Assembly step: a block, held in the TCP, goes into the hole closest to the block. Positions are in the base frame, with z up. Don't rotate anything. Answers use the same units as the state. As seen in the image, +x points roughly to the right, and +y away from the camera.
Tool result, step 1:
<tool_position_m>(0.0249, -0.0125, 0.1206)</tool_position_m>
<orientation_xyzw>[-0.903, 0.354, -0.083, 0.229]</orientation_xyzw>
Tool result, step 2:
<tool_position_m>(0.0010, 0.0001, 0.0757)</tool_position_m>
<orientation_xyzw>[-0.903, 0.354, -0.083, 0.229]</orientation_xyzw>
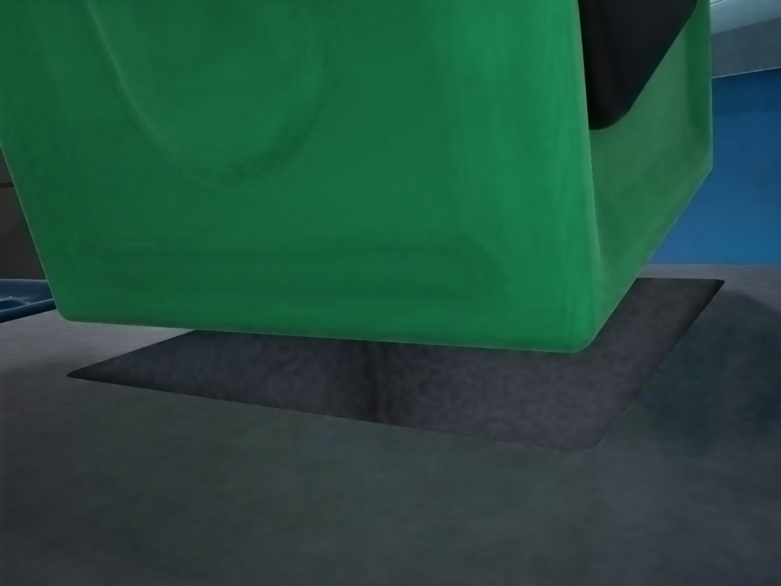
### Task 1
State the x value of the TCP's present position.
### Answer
0.0010 m
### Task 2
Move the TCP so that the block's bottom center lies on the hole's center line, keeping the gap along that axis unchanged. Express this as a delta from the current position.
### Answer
(0.0002, -0.0006, 0.0000)
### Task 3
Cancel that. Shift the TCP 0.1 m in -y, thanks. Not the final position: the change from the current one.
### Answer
(0.0000, -0.1000, 0.0000)
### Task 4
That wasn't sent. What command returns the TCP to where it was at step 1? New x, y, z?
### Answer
(0.0249, -0.0125, 0.1206)
